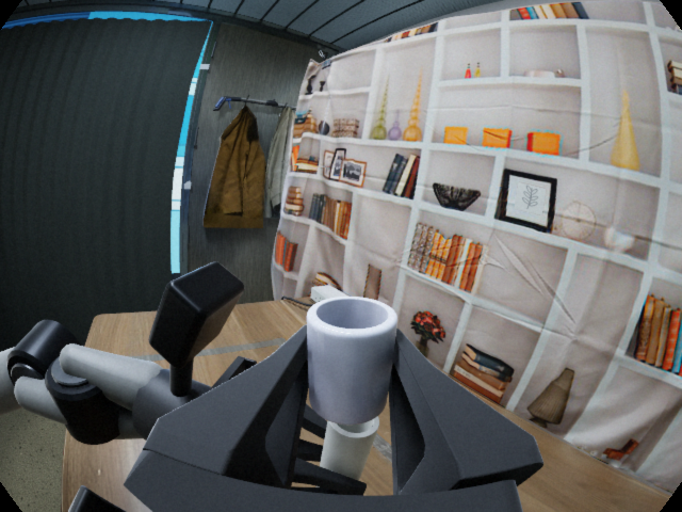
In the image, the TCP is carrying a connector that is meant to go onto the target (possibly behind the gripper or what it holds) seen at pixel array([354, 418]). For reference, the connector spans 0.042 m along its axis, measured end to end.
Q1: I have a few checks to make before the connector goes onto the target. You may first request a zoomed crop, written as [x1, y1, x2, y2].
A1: [210, 260, 460, 510]
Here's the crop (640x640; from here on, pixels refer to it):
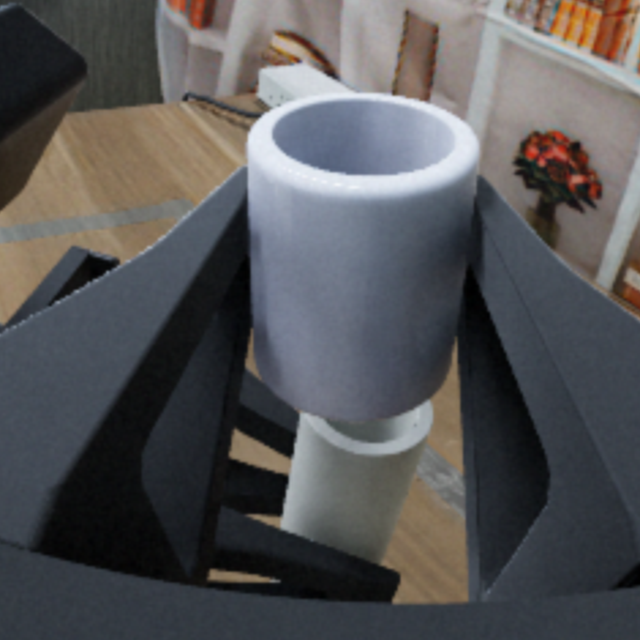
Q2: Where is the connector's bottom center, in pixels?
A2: [352, 355]
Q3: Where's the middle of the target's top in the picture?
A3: [369, 405]
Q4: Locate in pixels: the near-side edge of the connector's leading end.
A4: [335, 424]
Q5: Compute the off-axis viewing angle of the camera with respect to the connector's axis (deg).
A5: 48
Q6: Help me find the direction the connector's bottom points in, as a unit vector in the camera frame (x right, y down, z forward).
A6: [-0.03, 0.97, 0.23]
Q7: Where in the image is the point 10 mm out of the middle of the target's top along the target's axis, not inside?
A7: [377, 371]
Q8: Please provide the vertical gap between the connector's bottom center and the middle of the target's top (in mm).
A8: 21.9
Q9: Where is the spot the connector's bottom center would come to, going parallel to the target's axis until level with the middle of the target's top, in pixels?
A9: [335, 436]
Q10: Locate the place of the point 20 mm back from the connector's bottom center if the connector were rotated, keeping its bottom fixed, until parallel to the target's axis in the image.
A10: [371, 262]
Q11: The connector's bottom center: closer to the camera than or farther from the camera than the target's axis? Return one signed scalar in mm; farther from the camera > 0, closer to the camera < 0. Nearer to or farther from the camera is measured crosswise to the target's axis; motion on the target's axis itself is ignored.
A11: -10.1
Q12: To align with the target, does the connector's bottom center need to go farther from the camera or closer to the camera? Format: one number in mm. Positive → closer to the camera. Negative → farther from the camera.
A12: -10.1
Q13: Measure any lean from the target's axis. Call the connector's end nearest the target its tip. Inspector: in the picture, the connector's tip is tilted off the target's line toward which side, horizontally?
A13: Right
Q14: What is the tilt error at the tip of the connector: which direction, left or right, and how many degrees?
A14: Right, 6°
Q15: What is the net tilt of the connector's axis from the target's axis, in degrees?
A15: 6
